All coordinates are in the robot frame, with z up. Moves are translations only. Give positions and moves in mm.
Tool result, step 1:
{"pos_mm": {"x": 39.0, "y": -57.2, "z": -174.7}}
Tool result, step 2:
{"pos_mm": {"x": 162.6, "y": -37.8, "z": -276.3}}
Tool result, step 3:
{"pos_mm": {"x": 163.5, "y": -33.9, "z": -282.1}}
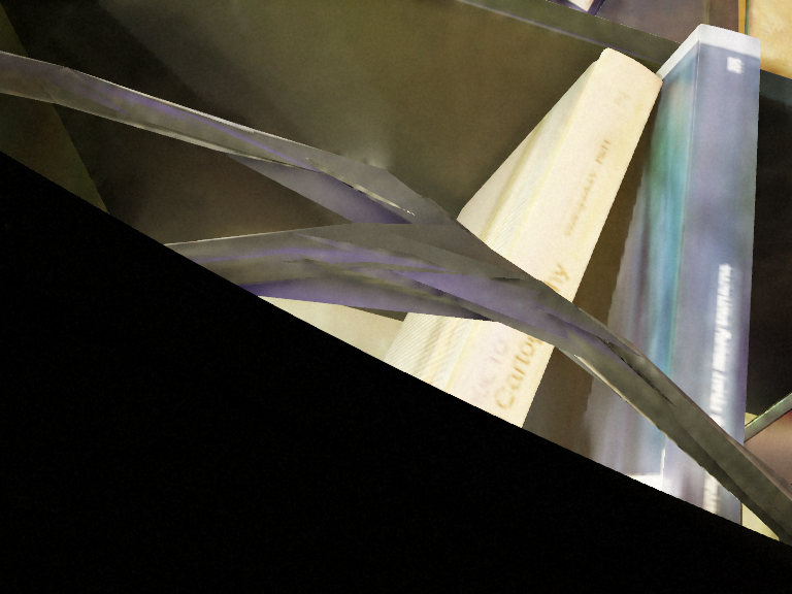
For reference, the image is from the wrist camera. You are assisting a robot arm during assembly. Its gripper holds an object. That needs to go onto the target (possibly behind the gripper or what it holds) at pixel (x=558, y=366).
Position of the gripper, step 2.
{"x": 162.6, "y": -37.8, "z": -276.3}
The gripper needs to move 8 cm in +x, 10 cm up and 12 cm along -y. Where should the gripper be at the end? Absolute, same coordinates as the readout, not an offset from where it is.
{"x": 243.5, "y": -153.9, "z": -182.1}
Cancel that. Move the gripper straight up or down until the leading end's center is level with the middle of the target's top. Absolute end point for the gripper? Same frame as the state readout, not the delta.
{"x": 163.5, "y": -33.9, "z": -318.2}
